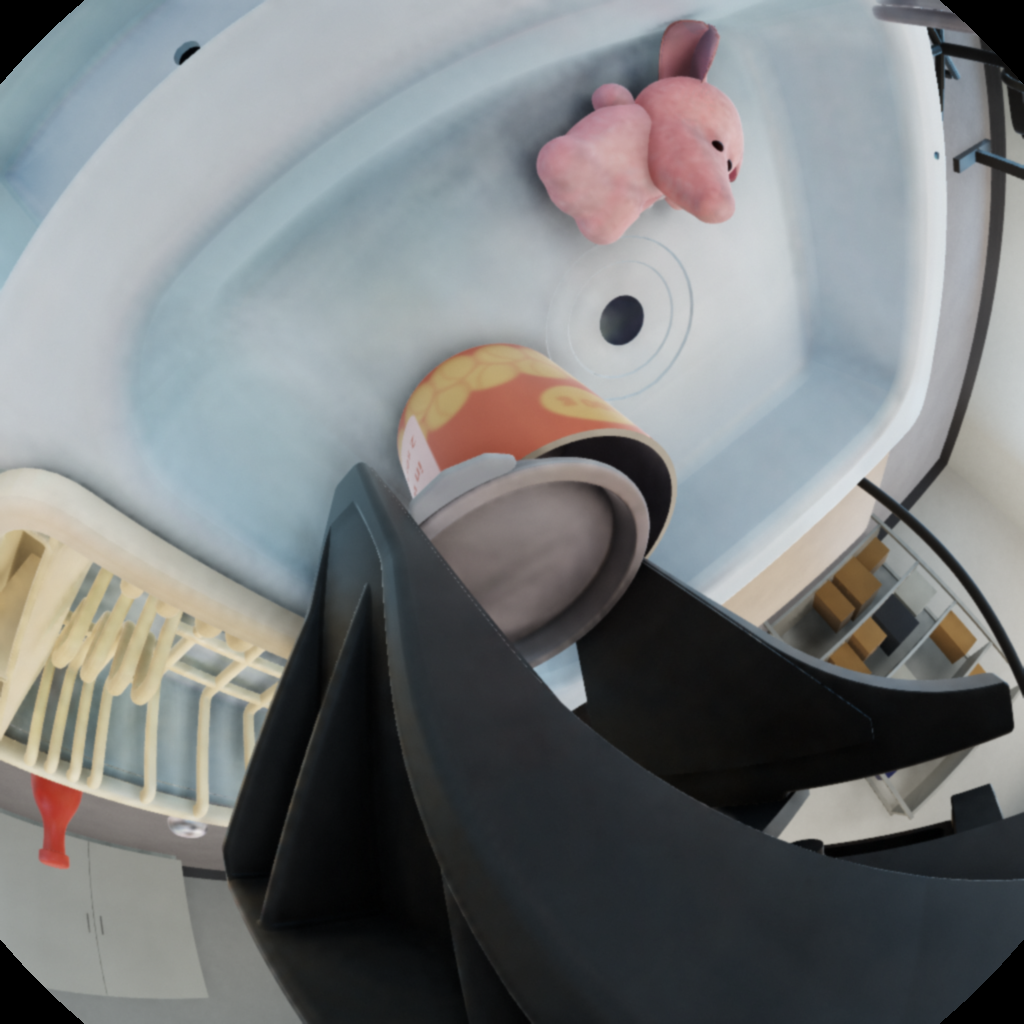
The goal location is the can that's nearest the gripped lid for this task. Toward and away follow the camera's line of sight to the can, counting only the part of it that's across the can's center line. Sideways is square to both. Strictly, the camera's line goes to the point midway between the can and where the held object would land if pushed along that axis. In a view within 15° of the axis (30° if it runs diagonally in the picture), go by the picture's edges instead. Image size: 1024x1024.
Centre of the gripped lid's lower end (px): (502, 572)
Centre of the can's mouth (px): (570, 544)
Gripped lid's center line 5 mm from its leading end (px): (512, 588)
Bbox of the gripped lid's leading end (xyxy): [372, 458, 613, 655]
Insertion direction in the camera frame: [-0.38, -0.61, 0.69]
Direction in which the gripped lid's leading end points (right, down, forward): [-0.43, -0.60, 0.67]
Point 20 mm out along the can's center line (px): (613, 606)
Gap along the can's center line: 3.5 mm
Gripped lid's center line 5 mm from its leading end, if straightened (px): (511, 589)
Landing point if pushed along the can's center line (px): (497, 561)
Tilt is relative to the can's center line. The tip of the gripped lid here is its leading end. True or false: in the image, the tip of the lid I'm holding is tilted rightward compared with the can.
False
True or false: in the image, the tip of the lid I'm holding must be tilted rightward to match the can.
True
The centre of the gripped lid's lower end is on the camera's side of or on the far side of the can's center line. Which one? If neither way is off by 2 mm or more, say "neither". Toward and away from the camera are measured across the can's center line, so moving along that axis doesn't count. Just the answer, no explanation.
Camera's side
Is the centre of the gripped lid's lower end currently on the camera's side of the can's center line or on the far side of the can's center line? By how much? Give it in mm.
8.5 mm to the camera's side
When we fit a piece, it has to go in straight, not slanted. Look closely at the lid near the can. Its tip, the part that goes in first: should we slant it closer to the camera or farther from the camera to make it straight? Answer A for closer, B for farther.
B
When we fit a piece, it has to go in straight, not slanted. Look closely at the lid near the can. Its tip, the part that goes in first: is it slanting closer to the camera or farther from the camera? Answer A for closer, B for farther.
A
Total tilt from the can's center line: 4 deg
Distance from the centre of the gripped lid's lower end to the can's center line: 18.5 mm
